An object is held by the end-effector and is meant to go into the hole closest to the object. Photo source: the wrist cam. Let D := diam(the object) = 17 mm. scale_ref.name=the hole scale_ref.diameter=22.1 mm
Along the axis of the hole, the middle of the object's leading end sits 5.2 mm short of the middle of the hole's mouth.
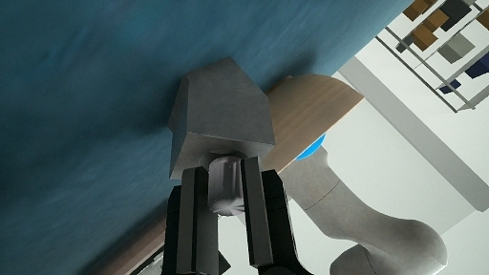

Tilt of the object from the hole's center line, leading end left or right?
Right
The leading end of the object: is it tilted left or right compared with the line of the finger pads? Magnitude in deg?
Right, 1°
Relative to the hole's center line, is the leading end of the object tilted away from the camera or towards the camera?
Away
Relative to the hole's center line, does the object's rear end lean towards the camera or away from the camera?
Towards
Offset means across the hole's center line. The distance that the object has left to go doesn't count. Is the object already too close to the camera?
Yes
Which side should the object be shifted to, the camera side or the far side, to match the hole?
The far side, 3.3 mm.
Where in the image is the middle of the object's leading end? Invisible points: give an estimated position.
(229, 169)
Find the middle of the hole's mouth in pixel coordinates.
(224, 162)
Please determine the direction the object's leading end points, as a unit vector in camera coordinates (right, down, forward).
[-0.02, -0.73, 0.69]
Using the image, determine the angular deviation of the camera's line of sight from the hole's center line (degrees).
62°
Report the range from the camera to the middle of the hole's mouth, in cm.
12.2 cm
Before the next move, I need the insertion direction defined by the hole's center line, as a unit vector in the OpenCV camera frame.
[-0.07, -0.83, 0.55]
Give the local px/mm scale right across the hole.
2.3
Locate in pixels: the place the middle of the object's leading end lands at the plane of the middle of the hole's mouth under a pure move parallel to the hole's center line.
(228, 158)
